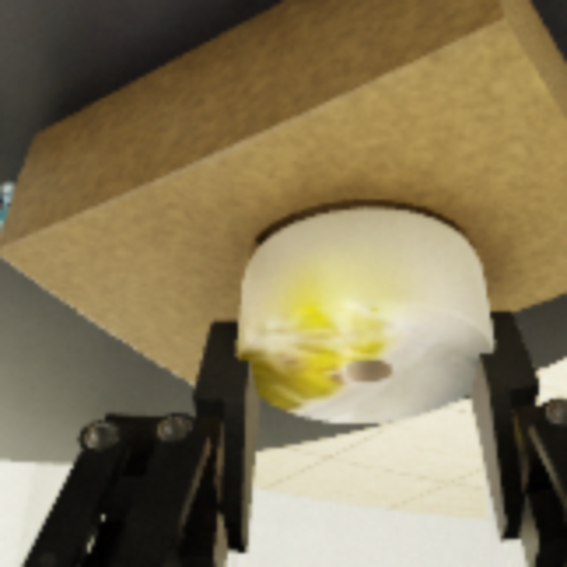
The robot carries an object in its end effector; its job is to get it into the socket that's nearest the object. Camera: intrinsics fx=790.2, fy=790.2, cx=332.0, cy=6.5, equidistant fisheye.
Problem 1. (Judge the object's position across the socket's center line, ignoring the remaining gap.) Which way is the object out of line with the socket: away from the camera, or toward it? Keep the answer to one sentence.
It is out of line toward the camera.
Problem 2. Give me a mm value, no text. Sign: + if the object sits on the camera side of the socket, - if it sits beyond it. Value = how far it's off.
3.3
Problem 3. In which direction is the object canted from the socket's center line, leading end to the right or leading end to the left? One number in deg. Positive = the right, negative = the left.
-1
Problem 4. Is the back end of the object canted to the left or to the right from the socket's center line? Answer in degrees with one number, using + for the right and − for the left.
1
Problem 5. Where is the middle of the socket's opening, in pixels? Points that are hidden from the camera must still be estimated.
(361, 271)
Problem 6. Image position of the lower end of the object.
(363, 281)
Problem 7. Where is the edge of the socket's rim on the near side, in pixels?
(359, 197)
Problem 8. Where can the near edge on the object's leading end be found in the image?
(361, 205)
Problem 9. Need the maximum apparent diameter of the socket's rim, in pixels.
233 px
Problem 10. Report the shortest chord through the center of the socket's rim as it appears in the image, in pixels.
128 px
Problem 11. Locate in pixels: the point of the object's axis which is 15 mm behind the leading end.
(366, 355)
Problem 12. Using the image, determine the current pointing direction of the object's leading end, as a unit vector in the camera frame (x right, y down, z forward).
[-0.01, -0.56, 0.83]
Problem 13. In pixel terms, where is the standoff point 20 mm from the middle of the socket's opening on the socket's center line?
(363, 368)
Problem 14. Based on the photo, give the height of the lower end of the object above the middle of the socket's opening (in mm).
4.5 mm
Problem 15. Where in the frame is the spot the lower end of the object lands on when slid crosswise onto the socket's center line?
(361, 292)
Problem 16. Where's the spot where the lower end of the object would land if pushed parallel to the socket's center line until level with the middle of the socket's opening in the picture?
(362, 260)
